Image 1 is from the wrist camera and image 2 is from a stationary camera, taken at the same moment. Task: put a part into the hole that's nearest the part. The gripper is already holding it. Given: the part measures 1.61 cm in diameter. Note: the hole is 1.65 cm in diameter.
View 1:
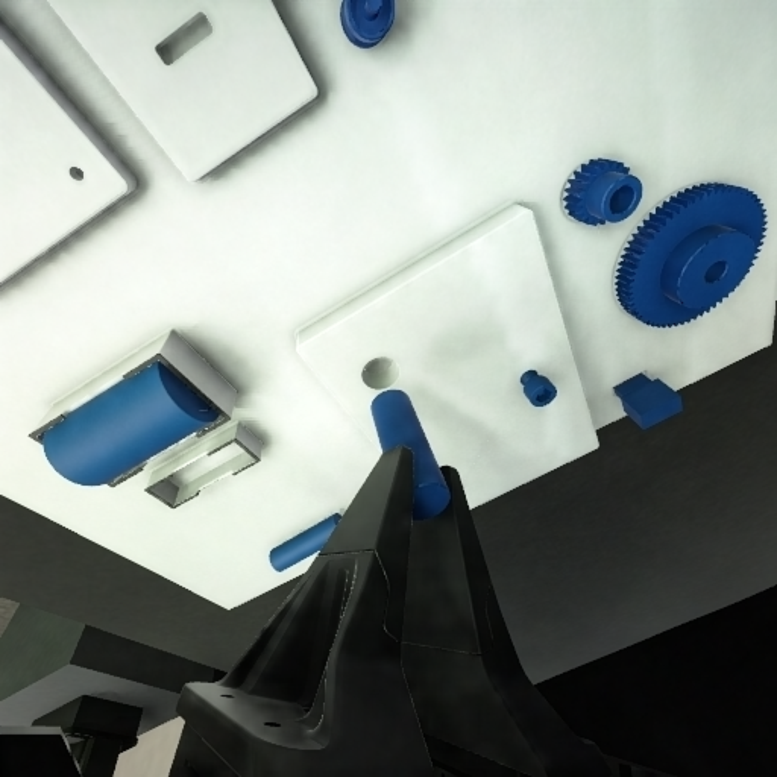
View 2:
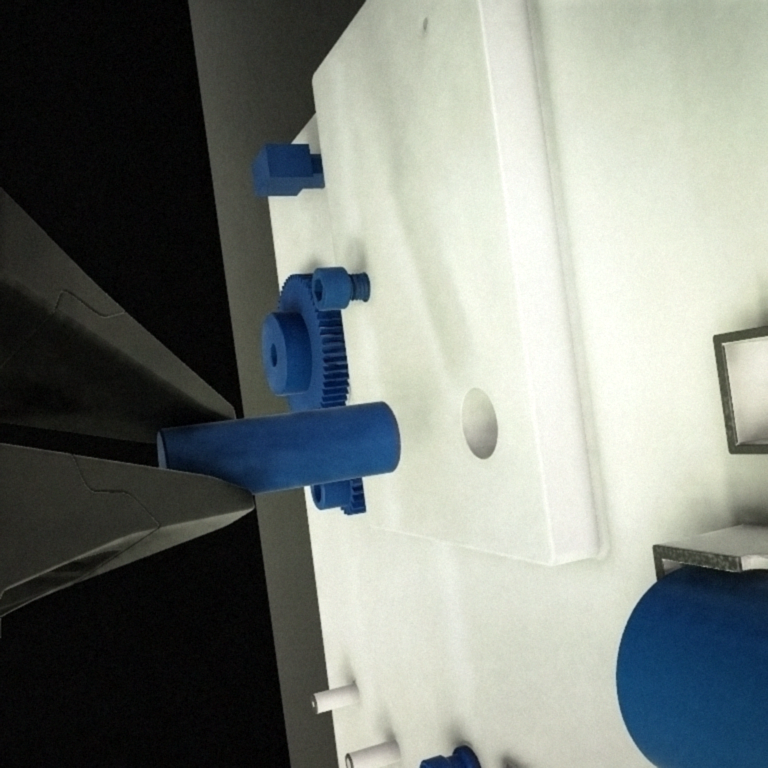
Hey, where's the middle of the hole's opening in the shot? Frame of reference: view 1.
(380, 373)
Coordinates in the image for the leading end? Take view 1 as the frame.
(390, 405)
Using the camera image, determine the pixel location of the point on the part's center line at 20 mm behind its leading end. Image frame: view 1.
(402, 438)
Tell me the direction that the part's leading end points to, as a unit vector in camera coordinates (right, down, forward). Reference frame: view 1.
[-0.20, -0.55, 0.81]
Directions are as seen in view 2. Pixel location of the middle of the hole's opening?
(478, 423)
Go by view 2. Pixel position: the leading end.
(387, 436)
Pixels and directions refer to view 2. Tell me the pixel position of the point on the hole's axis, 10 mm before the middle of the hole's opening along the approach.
(440, 428)
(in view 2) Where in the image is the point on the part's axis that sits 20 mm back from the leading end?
(301, 448)
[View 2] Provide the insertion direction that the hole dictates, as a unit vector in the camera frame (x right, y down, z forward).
[0.91, -0.10, 0.39]
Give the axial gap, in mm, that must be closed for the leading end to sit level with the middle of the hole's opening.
23 mm
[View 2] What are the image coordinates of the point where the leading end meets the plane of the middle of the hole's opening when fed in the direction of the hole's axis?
(477, 423)
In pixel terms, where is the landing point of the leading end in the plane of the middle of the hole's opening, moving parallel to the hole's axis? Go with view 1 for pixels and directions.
(381, 373)
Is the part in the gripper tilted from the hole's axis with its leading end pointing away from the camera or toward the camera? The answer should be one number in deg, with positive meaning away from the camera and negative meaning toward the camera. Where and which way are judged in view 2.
-2
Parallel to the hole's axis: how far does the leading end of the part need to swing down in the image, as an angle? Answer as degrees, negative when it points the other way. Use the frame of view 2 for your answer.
0
